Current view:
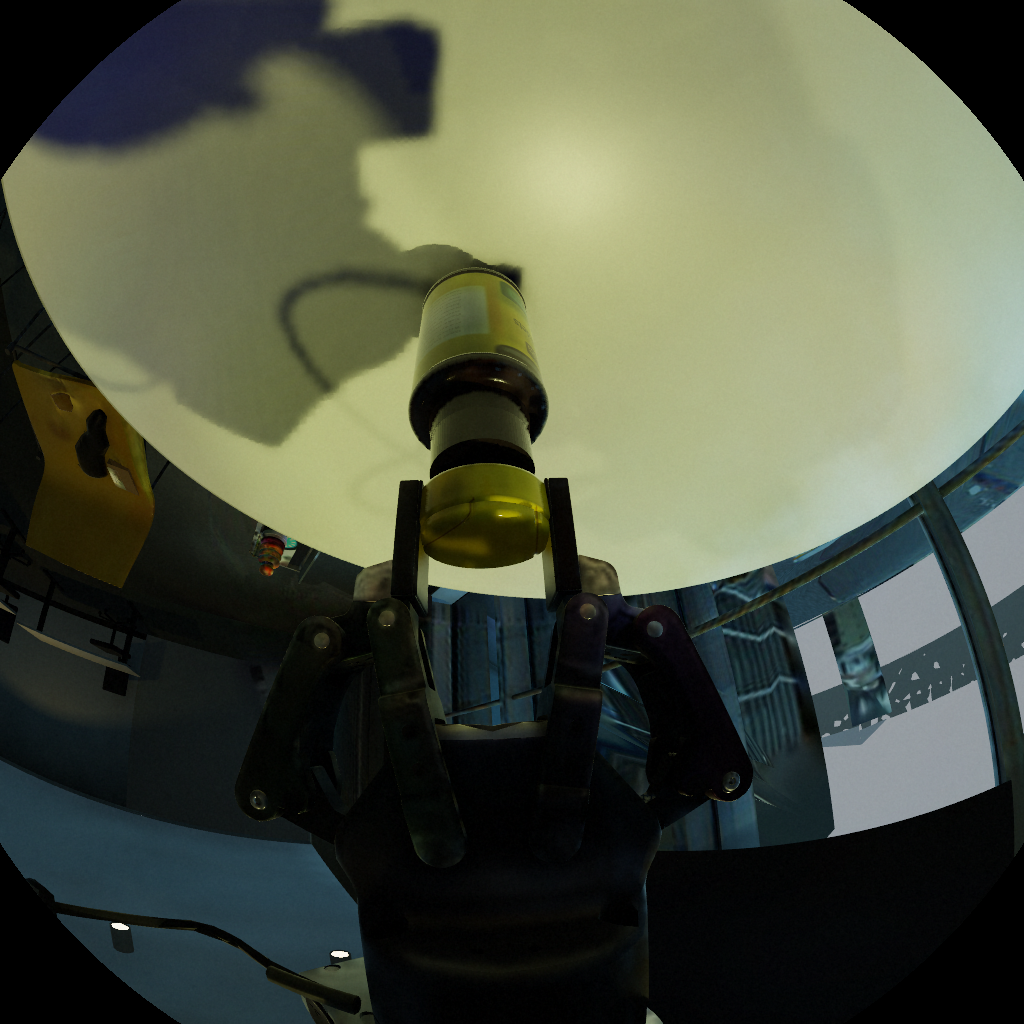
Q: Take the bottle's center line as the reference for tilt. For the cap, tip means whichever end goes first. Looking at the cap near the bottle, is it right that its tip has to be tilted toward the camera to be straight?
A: No
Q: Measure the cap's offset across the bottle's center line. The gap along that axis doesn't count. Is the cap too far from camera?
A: Yes
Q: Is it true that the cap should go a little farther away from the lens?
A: No
